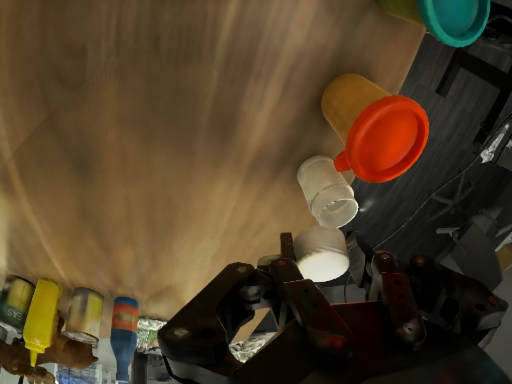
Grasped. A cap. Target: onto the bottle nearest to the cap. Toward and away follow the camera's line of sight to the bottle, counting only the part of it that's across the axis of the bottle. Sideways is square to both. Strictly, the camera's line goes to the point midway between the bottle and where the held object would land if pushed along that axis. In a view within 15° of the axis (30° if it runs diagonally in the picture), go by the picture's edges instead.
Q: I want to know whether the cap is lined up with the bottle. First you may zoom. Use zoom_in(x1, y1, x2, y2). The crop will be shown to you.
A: zoom_in(220, 150, 380, 310)
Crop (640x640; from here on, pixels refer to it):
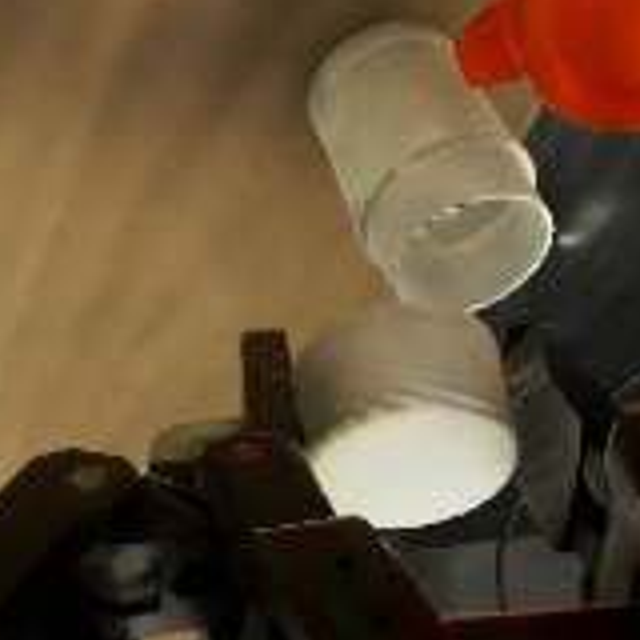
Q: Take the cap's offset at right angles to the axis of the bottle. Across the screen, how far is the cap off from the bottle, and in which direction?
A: 19 mm to the left
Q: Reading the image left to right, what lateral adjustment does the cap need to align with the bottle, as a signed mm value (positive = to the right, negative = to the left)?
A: +19 mm
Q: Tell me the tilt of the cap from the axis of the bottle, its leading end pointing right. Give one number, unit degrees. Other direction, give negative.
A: 9
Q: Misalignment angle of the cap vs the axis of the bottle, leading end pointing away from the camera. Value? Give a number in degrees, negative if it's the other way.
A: 7
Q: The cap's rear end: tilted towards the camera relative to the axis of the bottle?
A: Yes
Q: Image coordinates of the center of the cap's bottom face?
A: (395, 370)
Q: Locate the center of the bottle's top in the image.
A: (474, 259)
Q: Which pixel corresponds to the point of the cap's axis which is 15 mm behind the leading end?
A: (408, 449)
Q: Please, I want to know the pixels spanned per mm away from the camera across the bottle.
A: 3.5
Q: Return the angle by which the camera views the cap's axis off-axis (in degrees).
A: 53°
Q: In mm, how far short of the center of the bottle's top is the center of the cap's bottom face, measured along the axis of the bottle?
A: 16 mm
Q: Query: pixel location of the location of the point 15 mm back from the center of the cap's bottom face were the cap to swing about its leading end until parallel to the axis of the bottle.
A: (425, 449)
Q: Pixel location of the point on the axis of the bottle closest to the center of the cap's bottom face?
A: (508, 330)
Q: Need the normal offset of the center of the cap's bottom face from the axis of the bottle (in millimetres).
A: 19 mm
